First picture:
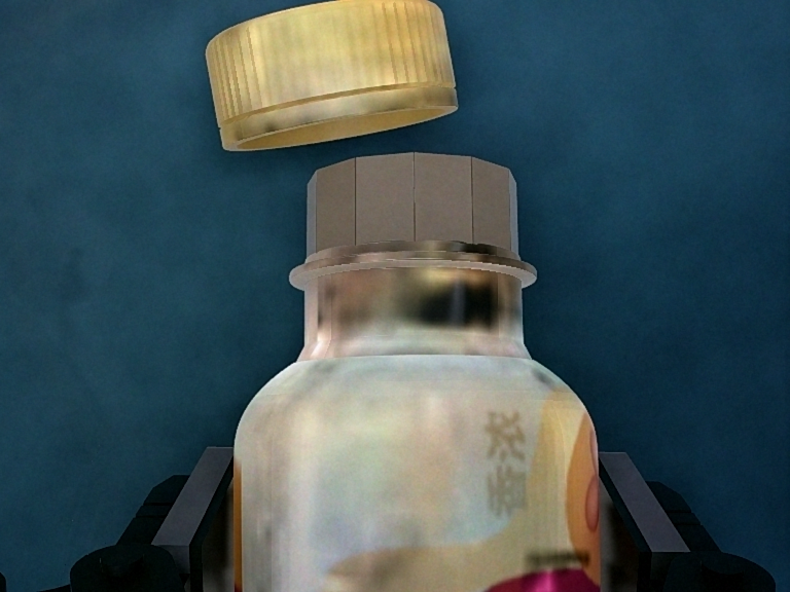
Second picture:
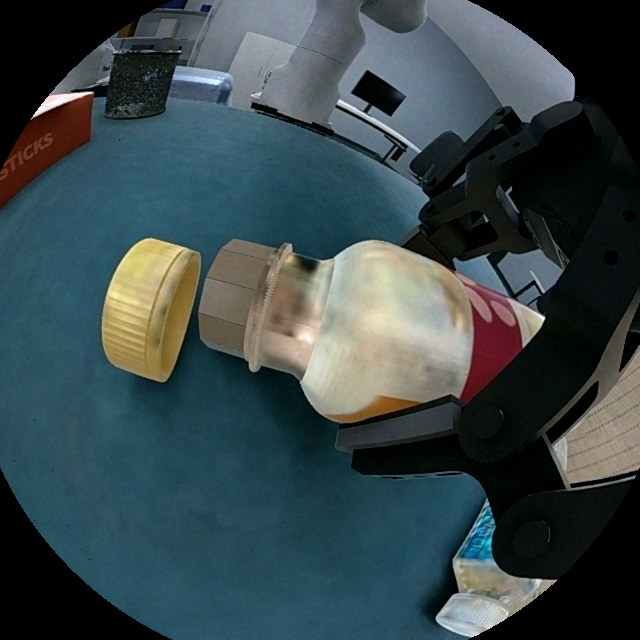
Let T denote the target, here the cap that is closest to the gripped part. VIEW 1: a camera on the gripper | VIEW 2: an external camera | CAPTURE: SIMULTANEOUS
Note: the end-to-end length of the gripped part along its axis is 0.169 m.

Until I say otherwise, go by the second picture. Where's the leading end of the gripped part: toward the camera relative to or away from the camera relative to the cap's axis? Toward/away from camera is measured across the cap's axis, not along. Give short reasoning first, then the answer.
The second picture: leading end at (224, 293), cap at (180, 317)
The first picture: leading end at (411, 183), cap at (341, 129)
Let g be the gap along the axis, d the offset away from the second picture's camera, and s the offset downward in the second picture
s ≈ -10.7 mm
In the second picture it looks 11.0 mm out along the axis: 0.98 g + 0.17 d + 0.01 s = 11.0
In the first picture it looks 9.8 mm across the axis (right is positive): 0.59 d - 0.81 s = 9.8
Solving: g = 11.0 mm, d = 1.9 mm
Answer: Away
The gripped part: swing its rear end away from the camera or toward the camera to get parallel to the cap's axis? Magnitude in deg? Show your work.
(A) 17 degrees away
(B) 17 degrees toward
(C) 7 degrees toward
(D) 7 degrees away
If it were straight, the gripped part would be seen about 88° from end-on
It's seen about 71° from end-on
Its rear end leans 88 - 71 = 17° toward the camera, so its leading end points away from the camera
Answer: A
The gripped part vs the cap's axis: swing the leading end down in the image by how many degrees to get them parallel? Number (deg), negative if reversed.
0
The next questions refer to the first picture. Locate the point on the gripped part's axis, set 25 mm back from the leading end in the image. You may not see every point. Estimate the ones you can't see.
(413, 335)
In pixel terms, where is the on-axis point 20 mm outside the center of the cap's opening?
(362, 247)
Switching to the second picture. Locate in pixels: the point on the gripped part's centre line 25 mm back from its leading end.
(301, 314)
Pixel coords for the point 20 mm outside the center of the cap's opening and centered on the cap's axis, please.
(242, 335)
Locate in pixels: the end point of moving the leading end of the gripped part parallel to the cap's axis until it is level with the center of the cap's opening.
(191, 283)
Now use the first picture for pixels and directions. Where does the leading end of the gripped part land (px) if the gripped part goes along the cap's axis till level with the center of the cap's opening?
(400, 117)
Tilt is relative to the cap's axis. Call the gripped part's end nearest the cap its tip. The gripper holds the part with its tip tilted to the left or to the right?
The tip is tilted to the right.
